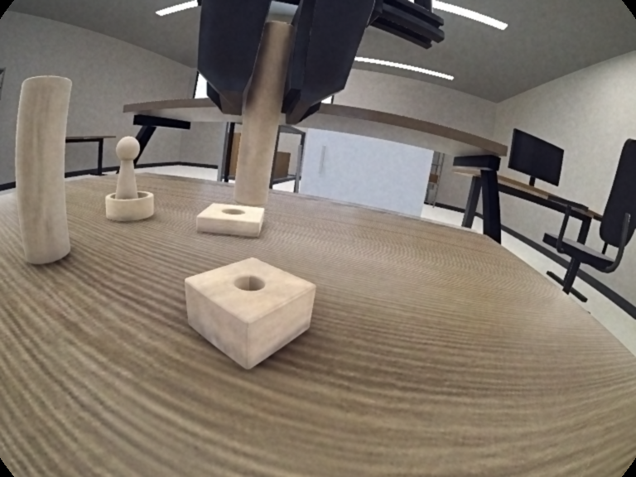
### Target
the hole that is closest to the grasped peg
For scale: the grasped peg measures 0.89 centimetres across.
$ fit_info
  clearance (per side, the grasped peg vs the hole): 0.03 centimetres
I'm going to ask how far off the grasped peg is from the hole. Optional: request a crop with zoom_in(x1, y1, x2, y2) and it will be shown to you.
zoom_in(80, 20, 430, 370)
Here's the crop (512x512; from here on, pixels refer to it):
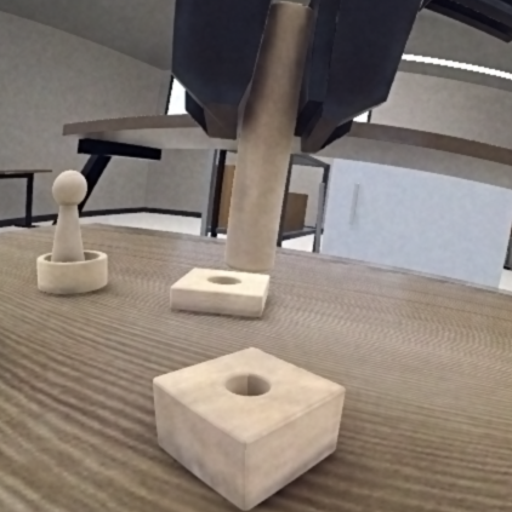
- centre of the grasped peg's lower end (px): [248, 266]
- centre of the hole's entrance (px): [247, 383]
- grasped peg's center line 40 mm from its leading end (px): [284, 43]
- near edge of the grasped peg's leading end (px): [247, 273]
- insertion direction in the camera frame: [-0.15, 0.94, 0.30]
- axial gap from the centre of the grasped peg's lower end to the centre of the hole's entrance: 25.1 mm
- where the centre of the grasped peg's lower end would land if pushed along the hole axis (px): [240, 389]
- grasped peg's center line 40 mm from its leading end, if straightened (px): [280, 48]
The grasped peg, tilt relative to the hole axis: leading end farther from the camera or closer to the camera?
farther
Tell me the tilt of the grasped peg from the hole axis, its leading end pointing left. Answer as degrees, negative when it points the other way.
1
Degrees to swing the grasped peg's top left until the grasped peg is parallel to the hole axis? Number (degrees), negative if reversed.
1
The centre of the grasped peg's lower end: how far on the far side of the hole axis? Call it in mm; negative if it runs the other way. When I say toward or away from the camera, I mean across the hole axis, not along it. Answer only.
-3.1
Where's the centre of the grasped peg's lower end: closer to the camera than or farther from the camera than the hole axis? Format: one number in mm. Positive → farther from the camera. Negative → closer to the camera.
-3.1
